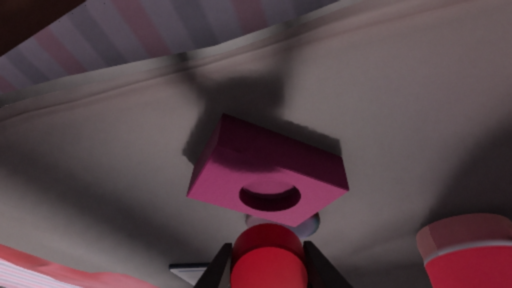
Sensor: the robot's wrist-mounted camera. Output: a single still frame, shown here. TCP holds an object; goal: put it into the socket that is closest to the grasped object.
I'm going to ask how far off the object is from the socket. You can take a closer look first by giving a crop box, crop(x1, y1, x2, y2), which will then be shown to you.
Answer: crop(160, 88, 360, 288)
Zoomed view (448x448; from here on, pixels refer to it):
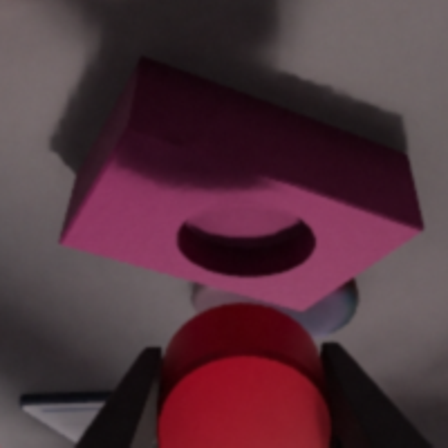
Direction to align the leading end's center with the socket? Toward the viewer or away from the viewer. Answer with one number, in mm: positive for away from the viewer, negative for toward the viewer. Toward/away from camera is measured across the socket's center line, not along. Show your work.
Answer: Leading end at x=241, y=374, socket at x=245, y=243
Gap along the axis ≈ 31.5 mm
Pushed straight in, it lands at x=244, y=229
Its miss has a component of 14.6 px toward the viewer
Scale that way ≈ 2.35 px/mm
Offset = 14.6 / 2.35 = 6.2 mm
So: +6.2
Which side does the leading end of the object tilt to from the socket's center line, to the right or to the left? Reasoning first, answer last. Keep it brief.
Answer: Leading end at x=241, y=374
10 mm back along its center line: x=243, y=413
If it were straight, that would be at x=240, y=433
The difference has a component of 2.8 px to the right
At about 5.83 px/mm, that's 2.8 / 5.83 = 0.5 mm
Its back end leans asin(0.5 / 10) = 3° that way, so its leading end points to the left
So: Left
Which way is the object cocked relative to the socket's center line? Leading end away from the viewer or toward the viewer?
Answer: Away
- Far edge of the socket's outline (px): x=244, y=277
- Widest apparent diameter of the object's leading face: 161 px
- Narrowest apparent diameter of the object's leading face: 139 px
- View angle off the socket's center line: 59°
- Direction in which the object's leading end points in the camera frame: [0.01, -0.24, 0.97]
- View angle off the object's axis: 37°
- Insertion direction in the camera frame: [0.05, -0.74, 0.67]
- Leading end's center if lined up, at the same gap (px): x=243, y=386
